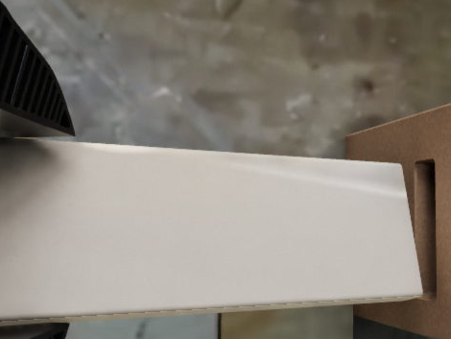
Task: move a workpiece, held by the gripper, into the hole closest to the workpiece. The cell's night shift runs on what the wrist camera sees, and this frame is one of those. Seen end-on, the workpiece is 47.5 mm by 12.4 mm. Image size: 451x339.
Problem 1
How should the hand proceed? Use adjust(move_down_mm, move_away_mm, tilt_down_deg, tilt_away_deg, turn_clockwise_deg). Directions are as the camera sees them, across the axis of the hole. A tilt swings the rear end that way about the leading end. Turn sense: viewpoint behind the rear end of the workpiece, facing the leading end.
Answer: adjust(-0.6, -1.7, 0, 11, 14)
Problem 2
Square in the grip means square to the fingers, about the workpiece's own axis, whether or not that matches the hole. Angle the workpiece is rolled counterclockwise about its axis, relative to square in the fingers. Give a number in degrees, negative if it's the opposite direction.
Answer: 15
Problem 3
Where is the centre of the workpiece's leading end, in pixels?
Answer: [401, 231]
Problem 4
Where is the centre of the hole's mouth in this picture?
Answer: [425, 229]
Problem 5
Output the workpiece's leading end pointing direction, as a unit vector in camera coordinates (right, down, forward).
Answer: [0.86, 0.03, 0.51]
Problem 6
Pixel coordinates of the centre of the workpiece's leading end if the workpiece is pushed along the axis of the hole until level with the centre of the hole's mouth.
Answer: [422, 231]
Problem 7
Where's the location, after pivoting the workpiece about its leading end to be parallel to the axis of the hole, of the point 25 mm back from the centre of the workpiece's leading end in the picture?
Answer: [336, 232]
